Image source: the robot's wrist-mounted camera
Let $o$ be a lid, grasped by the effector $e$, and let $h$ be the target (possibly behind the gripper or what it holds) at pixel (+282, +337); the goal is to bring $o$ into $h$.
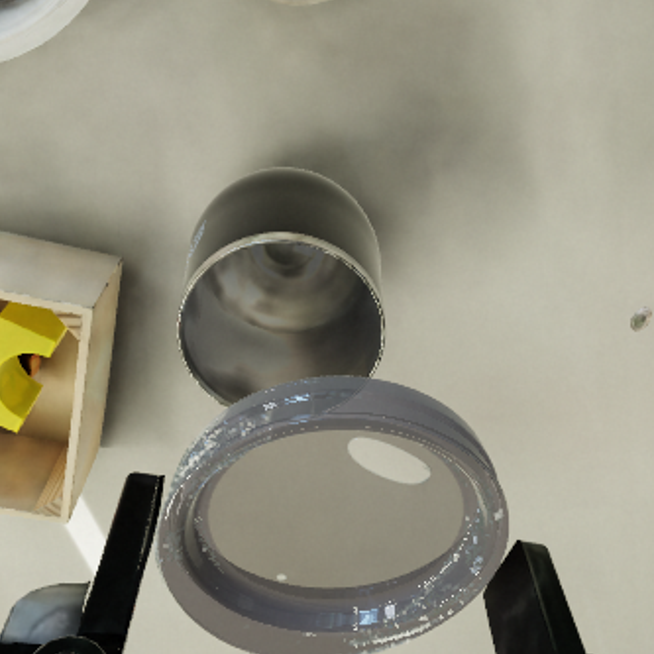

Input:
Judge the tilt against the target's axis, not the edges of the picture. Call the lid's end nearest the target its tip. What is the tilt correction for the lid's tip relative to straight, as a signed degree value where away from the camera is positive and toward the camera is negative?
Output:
+6°
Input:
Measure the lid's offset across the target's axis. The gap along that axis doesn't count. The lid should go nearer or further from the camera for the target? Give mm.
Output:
Further, 15 mm.
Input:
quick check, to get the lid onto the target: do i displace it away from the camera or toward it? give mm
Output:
away from the camera, 15 mm
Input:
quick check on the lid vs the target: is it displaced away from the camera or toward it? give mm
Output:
toward the camera, 15 mm
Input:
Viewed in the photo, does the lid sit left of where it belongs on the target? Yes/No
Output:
No
